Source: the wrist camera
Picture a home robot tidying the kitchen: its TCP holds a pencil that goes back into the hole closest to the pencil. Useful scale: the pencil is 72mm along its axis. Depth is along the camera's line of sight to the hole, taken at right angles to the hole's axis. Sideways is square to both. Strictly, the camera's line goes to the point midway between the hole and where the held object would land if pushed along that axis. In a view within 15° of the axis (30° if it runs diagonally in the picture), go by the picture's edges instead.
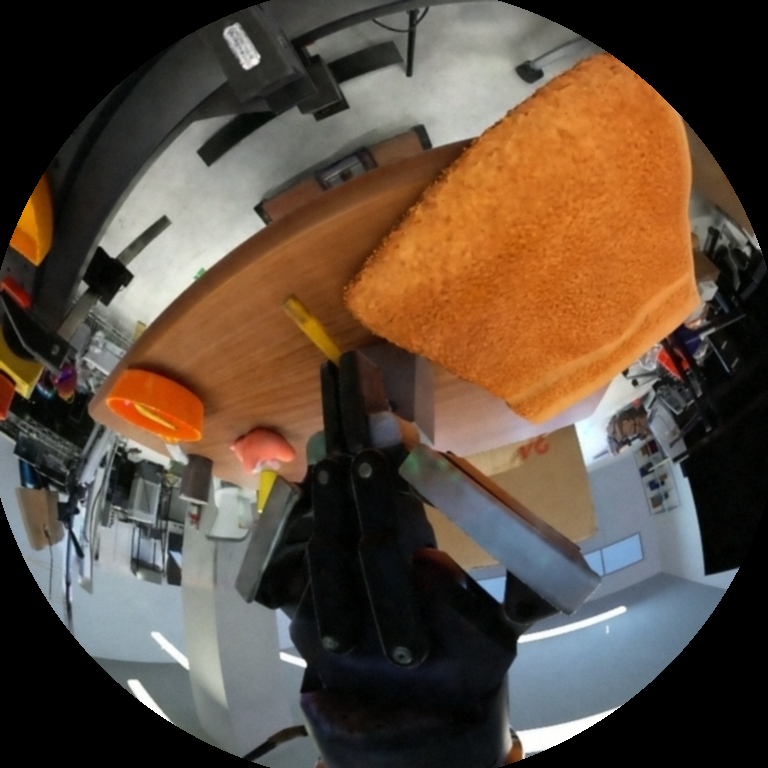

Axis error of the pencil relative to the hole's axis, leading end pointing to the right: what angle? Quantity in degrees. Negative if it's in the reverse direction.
0
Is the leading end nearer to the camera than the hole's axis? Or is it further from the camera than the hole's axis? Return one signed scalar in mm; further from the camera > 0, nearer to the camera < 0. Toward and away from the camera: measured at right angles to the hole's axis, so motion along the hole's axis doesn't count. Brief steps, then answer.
Leading end at [390, 412], hole at [390, 406]
Gap along the axis ≈ 1.4 mm
Pushed straight in, it lands at [391, 413]
Its miss has a component of 5.2 px nearer to the camera
Scale that way ≈ 1.71 px/mm
Offset = 5.2 / 1.71 = 3.0 mm
So: -3.0
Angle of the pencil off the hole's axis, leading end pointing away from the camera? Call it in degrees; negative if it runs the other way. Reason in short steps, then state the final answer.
If it were straight, the pencil would be seen about 34° from end-on
It's seen about 44° from end-on
Its back end leans 44 - 34 = 10° further from the camera, so its leading end points nearer to the camera
So: -10
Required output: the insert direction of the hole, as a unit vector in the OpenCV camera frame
[0.40, 0.49, 0.77]
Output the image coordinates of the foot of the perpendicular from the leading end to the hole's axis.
[389, 405]
